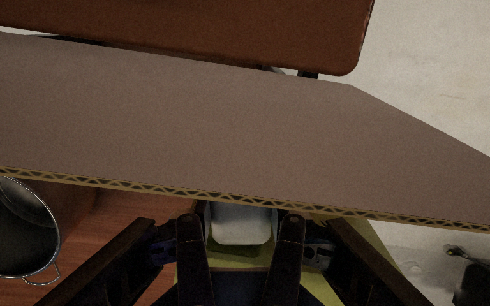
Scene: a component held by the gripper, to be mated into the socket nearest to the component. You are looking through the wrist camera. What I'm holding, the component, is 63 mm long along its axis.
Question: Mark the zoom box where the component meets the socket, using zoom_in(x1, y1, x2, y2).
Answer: zoom_in(150, 130, 300, 280)
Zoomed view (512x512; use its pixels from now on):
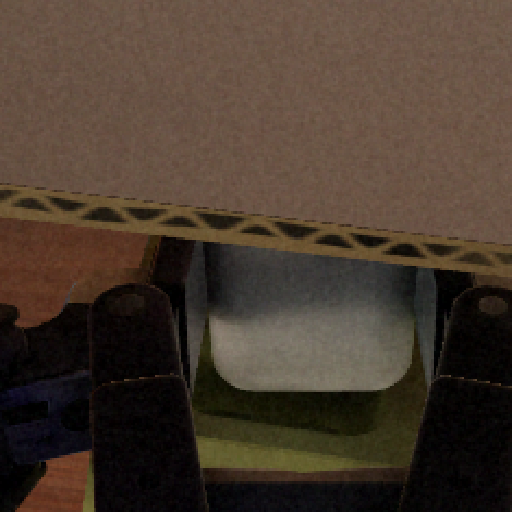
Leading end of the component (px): (312, 344)
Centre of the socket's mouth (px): (282, 378)
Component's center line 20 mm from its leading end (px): (312, 273)
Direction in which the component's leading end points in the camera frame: [0.00, 0.81, 0.58]
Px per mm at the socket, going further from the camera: 3.3
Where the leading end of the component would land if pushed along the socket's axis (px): (305, 375)
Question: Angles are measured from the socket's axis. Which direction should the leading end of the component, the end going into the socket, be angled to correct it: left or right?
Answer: left
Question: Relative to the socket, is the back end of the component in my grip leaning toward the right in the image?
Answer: No
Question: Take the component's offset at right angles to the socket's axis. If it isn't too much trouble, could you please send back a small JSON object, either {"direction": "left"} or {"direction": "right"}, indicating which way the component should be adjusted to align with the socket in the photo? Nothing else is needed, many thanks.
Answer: {"direction": "left"}
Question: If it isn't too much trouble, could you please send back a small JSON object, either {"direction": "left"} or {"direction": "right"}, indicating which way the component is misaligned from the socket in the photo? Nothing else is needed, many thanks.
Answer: {"direction": "right"}
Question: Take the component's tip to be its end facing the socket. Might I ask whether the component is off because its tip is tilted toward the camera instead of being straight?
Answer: No
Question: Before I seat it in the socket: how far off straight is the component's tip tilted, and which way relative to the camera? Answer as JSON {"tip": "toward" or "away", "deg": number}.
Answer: {"tip": "away", "deg": 14}
